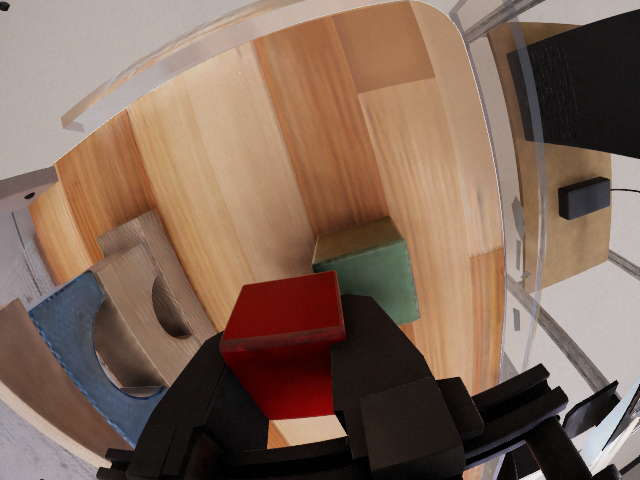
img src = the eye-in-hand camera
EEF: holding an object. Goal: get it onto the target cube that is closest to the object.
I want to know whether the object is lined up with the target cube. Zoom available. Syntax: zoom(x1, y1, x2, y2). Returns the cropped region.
zoom(70, 90, 460, 480)
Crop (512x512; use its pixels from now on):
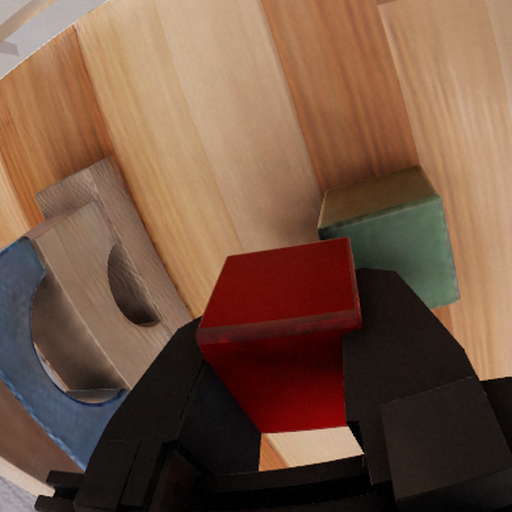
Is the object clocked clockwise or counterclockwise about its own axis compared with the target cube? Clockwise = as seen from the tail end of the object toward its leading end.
clockwise
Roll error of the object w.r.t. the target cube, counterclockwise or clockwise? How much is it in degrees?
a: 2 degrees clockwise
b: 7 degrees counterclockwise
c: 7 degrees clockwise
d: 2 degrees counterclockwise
c
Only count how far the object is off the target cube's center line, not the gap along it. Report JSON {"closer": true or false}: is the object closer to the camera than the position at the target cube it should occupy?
{"closer": false}
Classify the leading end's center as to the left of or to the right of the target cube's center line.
left
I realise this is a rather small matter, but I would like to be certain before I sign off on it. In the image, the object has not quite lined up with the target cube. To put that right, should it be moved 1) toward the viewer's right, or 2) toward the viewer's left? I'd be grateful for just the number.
1
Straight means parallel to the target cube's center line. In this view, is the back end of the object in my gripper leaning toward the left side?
No
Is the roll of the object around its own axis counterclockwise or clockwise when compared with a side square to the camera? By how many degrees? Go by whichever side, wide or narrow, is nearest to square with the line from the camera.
16 degrees counterclockwise
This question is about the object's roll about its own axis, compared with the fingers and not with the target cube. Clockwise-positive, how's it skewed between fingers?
+8°
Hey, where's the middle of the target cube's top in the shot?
[393, 269]
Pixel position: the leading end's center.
[300, 297]
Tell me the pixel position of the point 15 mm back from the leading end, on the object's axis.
[297, 338]
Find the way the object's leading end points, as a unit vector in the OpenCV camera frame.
[-0.01, -0.35, 0.94]
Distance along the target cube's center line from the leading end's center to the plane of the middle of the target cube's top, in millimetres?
2.6 mm
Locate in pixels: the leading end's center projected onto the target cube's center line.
[394, 275]
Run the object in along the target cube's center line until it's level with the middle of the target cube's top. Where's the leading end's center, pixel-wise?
[301, 291]
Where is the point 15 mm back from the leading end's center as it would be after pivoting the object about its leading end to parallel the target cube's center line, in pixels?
[292, 338]
